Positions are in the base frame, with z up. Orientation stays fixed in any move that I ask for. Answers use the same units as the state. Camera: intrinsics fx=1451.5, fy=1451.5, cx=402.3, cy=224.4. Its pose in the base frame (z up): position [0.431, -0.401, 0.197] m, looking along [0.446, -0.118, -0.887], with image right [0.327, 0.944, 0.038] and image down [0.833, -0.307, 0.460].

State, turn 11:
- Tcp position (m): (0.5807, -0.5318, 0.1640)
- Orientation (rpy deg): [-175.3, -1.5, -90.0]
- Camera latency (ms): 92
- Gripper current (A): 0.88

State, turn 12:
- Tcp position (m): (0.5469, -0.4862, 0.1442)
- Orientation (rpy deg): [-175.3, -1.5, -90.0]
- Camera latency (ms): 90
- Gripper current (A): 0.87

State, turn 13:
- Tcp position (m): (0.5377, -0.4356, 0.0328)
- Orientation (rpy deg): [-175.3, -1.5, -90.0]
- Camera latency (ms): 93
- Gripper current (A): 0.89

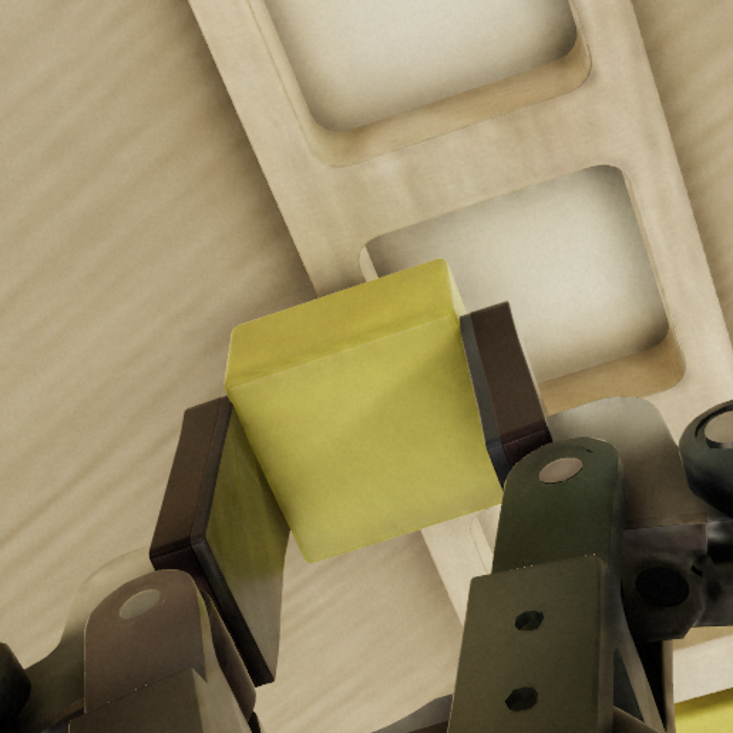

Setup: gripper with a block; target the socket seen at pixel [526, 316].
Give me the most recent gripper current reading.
0.89 A
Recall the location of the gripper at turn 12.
(0.5469, -0.4862, 0.1442)
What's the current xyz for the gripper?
(0.5377, -0.4356, 0.0328)
